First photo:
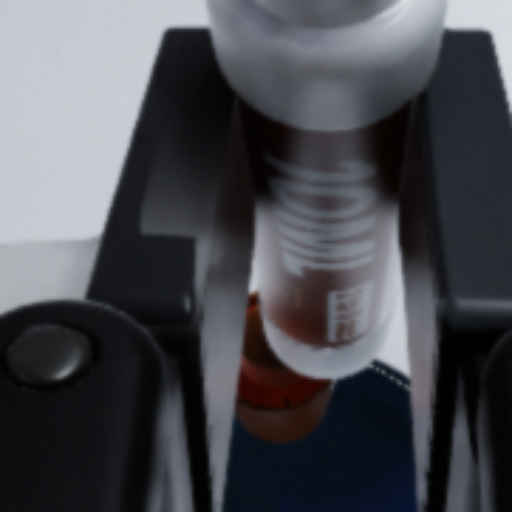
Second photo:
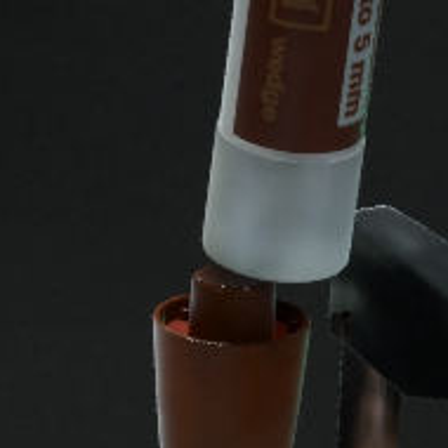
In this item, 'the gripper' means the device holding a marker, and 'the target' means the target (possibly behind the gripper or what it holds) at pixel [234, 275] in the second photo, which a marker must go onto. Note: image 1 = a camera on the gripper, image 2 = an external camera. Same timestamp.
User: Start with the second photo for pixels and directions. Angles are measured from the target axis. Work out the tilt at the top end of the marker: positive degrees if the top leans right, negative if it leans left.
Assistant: +4.2°
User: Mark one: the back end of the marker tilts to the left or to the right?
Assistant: right
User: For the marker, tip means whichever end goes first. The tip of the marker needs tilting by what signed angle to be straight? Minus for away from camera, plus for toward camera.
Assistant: +5.7°
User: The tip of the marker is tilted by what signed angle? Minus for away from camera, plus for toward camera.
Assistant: -5.7°
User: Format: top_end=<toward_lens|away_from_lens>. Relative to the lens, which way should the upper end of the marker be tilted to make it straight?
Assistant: top_end=away_from_lens
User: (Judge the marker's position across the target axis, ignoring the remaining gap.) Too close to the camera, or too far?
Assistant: Too far.
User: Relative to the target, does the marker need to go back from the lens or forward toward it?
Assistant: Forward toward the lens, 6.1 mm.
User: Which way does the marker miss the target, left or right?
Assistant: right
